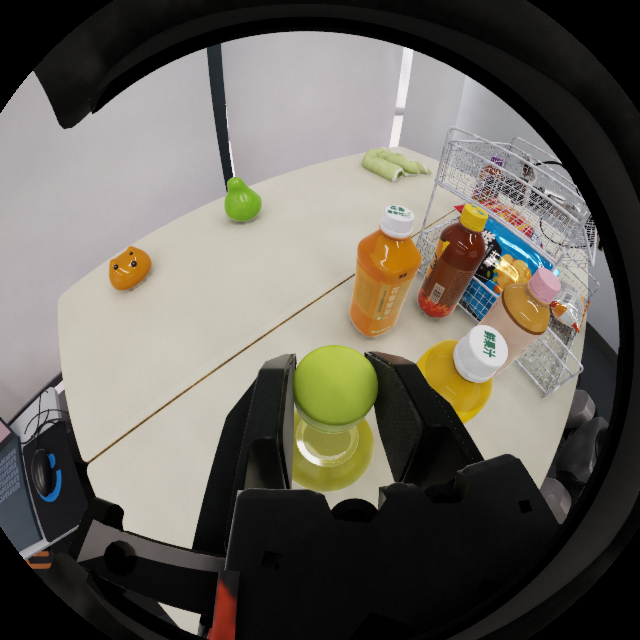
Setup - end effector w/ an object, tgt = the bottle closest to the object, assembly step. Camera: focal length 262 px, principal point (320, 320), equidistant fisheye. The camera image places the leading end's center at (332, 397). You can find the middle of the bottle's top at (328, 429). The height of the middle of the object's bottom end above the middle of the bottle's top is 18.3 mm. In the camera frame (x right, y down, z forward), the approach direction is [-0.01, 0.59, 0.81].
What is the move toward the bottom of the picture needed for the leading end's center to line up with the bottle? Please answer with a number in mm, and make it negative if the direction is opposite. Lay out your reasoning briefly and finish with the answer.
Leading end at (332, 397), bottle at (328, 429)
Gap along the axis ≈ 18.3 mm
Pushed straight on, it lands at (330, 410)
Its miss has a component of 19.5 px toward the top of the picture
Scale that way ≈ 2.12 px/mm
Offset = 19.5 / 2.12 = 9.2 mm
Final answer: +9.2

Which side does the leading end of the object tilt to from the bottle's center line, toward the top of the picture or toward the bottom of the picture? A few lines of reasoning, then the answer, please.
Leading end at (332, 397)
10 mm back along its center line: (334, 389)
If it were straight, that would be at (333, 388)
The difference has a component of 1.4 px toward the bottom of the picture
At about 2.6 px/mm, that's 1.4 / 2.6 = 0.5 mm
Its top leans asin(0.5 / 10) = 3° that way, so its leading end points toward the top of the picture
Final answer: up

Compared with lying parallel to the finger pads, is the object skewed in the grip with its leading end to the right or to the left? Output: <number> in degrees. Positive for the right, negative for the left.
0
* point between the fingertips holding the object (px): (330, 354)
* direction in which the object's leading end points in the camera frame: [-0.03, 0.54, 0.84]
